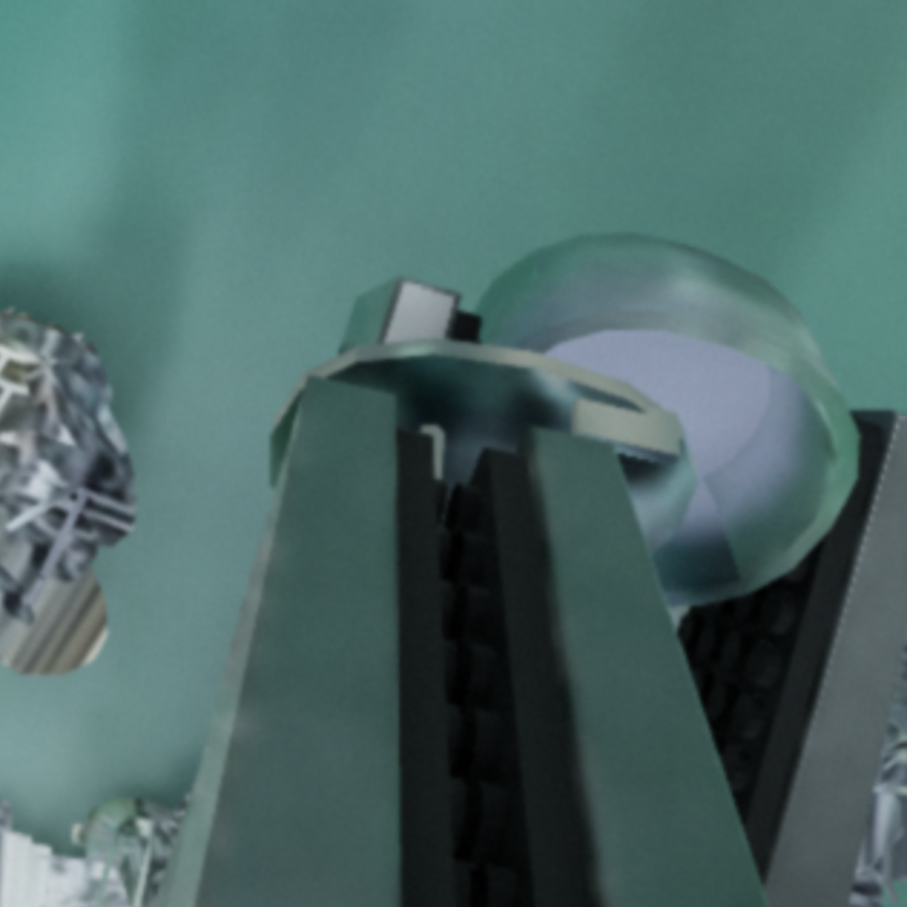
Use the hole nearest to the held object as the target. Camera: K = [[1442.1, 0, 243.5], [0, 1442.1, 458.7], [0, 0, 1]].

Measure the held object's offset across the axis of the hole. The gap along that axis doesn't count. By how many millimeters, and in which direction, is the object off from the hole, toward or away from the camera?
13 mm toward the camera

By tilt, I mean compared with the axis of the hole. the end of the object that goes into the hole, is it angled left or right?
right

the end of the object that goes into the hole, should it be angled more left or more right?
left

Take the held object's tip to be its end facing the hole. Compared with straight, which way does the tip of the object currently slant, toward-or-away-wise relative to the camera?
Toward the camera
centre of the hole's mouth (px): (652, 467)
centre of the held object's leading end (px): (477, 466)
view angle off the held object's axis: 51°
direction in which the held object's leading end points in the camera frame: [0.14, -0.77, 0.62]
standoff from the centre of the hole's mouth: 15 mm
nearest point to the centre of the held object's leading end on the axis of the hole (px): (689, 605)
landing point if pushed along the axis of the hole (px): (466, 341)
